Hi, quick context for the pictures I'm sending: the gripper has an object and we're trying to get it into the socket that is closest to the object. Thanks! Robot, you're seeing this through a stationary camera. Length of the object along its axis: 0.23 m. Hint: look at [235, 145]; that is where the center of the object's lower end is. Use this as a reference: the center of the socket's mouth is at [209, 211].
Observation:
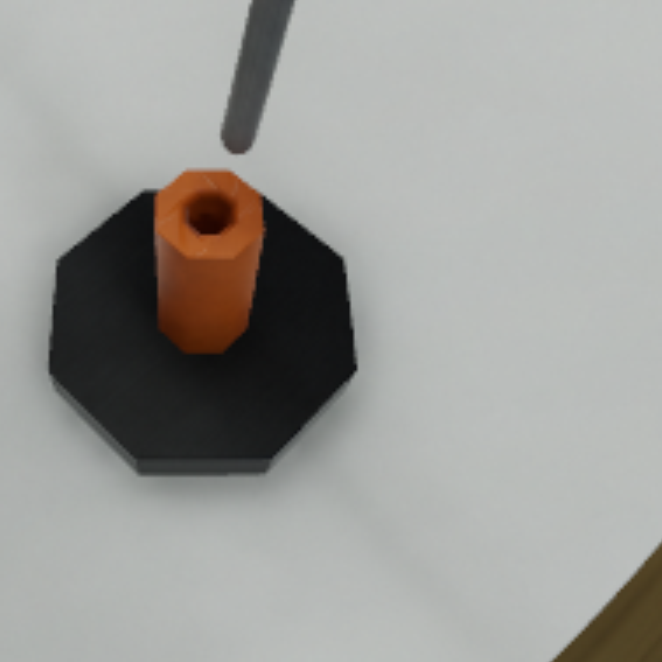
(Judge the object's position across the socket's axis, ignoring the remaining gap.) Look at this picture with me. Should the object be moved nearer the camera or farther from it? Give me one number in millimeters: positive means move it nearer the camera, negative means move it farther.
+6.6 mm
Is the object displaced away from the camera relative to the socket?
Yes
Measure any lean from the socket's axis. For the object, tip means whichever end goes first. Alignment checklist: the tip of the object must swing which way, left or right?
right
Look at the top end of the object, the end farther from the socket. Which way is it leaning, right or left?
Right
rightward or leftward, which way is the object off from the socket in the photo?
rightward
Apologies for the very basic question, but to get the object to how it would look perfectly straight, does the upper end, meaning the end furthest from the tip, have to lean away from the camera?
No
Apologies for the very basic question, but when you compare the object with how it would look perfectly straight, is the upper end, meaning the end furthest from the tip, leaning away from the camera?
Yes
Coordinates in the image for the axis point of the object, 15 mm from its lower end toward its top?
[251, 87]
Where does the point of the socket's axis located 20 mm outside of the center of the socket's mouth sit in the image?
[213, 144]
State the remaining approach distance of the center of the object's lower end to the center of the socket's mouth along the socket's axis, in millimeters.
11.8 mm
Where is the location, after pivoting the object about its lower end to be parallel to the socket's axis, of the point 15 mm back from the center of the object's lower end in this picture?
[240, 88]
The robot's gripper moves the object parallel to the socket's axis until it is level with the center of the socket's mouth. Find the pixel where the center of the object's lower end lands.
[232, 184]
